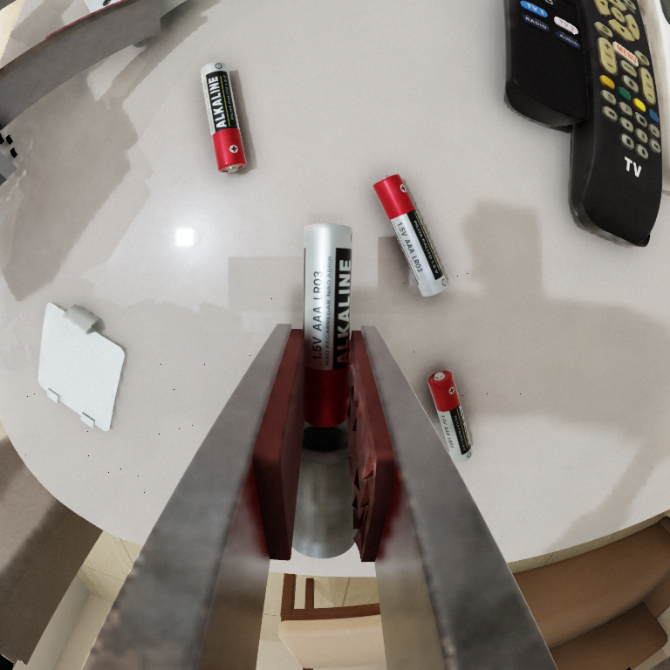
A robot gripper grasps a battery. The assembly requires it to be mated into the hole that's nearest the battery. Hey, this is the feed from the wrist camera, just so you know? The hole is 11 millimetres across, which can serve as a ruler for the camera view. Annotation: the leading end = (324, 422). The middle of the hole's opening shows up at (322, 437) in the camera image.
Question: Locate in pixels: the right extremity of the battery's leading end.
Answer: (345, 422)
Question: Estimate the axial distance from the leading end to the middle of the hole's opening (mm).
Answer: 2.9 mm
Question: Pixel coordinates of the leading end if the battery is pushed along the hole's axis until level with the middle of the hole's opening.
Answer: (324, 432)
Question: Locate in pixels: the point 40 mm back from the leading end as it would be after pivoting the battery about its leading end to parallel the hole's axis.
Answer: (328, 245)
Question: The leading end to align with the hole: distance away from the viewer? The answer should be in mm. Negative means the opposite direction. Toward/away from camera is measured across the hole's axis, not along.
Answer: -2.2
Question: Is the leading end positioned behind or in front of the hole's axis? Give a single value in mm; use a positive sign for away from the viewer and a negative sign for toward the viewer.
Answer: 2.2
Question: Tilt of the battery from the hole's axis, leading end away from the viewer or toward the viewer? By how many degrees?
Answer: toward, 5 deg
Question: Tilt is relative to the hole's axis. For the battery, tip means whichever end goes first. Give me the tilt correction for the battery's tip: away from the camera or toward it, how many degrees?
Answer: Away from the camera, 5°
